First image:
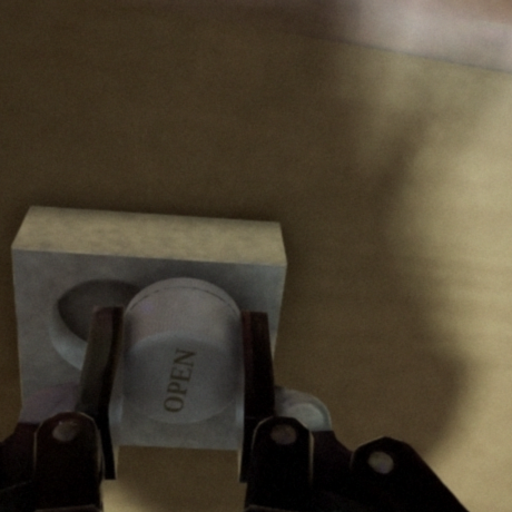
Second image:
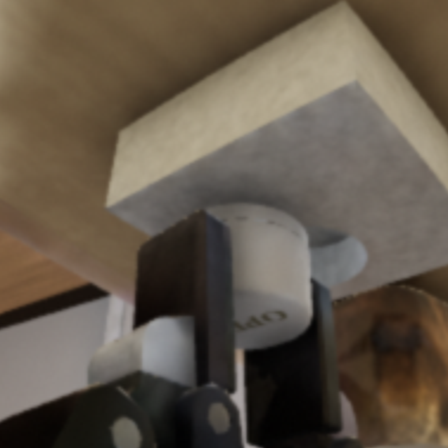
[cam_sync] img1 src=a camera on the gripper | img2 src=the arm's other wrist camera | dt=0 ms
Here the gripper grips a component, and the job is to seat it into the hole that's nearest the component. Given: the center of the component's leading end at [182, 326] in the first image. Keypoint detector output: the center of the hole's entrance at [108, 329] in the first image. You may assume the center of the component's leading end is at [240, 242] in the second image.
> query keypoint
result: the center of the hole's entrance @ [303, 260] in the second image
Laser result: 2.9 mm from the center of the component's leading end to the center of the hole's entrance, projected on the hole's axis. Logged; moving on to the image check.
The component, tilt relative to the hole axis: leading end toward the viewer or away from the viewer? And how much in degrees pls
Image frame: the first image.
4 degrees toward
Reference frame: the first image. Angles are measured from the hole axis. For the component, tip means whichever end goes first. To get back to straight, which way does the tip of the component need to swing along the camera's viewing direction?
Away from the camera
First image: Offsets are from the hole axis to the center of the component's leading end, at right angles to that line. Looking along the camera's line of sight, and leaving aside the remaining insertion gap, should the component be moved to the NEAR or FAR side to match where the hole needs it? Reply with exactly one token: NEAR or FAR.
FAR
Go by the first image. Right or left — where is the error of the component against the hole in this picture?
Right
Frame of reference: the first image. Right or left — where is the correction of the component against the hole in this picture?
Left
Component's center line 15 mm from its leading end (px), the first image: [180, 364]
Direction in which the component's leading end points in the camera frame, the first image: [-0.01, -0.56, 0.83]
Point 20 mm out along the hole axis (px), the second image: [305, 333]
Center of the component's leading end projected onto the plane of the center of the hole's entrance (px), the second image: [240, 232]
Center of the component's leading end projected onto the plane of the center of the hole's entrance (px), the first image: [183, 319]
